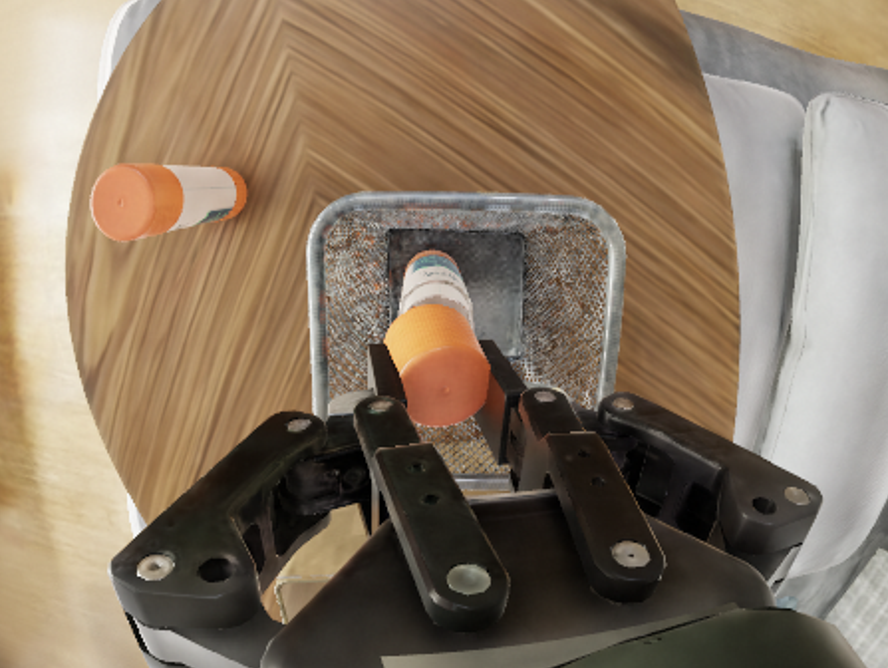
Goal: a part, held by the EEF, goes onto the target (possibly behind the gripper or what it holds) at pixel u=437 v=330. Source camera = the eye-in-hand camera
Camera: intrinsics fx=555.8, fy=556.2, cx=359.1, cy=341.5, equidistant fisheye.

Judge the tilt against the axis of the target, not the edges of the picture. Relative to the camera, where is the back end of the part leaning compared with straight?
Away from the camera
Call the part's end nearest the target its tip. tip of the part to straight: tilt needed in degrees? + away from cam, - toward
+14.9°
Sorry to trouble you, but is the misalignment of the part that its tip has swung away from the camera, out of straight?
No
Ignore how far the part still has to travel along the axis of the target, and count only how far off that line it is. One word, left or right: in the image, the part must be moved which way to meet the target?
right
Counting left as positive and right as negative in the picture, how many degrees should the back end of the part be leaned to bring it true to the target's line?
9.0°
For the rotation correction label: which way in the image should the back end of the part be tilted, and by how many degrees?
Left, 9.0°
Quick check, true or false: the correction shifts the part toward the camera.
True
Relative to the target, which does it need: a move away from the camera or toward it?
toward
